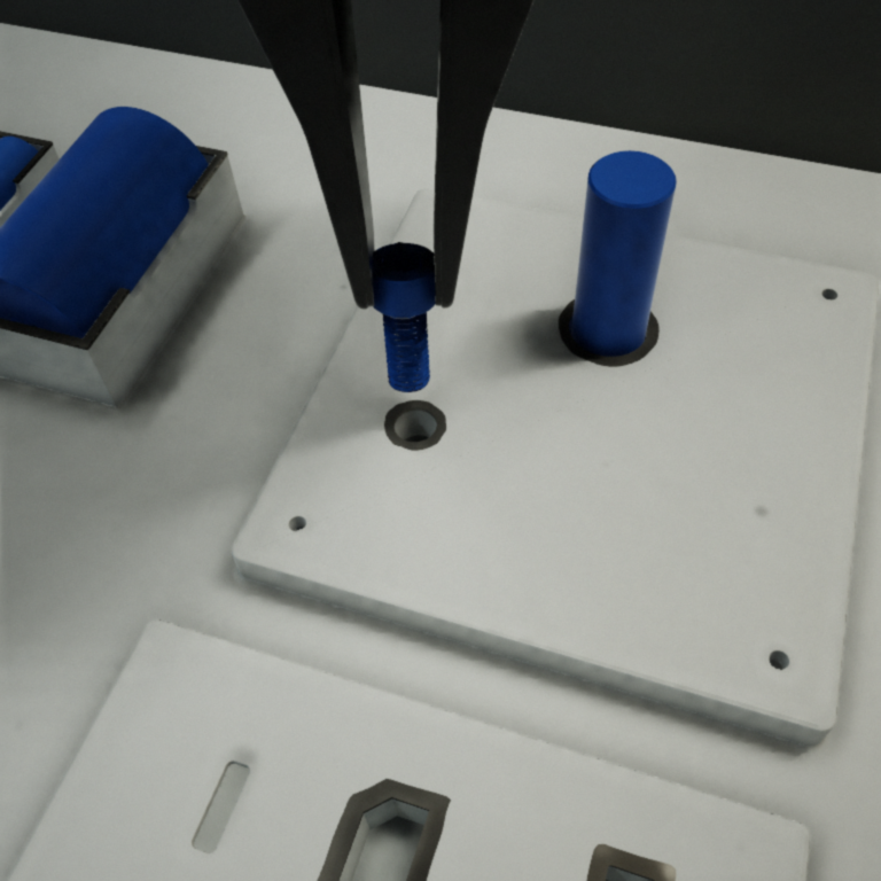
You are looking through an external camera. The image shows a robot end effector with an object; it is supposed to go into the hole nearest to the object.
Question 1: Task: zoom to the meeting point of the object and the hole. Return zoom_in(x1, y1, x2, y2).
zoom_in(230, 250, 520, 540)
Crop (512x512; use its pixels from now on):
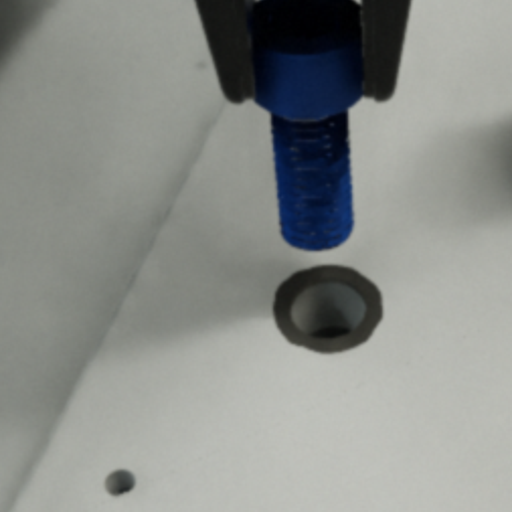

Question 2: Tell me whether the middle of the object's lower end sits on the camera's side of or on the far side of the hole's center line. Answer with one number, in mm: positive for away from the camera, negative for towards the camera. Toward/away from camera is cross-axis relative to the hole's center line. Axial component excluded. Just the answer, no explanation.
4

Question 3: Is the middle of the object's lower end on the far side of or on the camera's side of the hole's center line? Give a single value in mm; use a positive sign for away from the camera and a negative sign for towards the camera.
4

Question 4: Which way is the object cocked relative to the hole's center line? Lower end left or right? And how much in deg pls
Left, 2°

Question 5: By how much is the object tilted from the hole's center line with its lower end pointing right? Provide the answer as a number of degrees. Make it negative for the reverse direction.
-2

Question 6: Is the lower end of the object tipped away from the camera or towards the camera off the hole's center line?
Towards

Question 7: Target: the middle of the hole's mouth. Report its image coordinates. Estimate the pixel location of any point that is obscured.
(327, 307)

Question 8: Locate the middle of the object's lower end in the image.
(317, 230)

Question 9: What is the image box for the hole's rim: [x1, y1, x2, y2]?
[289, 277, 365, 338]

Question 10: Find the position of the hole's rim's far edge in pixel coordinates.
(324, 277)

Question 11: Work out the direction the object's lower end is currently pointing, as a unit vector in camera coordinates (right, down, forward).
[0.02, 0.72, 0.69]

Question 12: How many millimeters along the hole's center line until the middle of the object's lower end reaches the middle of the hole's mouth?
9 mm

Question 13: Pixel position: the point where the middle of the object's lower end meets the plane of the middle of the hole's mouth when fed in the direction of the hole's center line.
(322, 278)

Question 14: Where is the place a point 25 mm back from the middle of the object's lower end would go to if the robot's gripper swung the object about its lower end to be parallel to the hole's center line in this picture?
(301, 75)
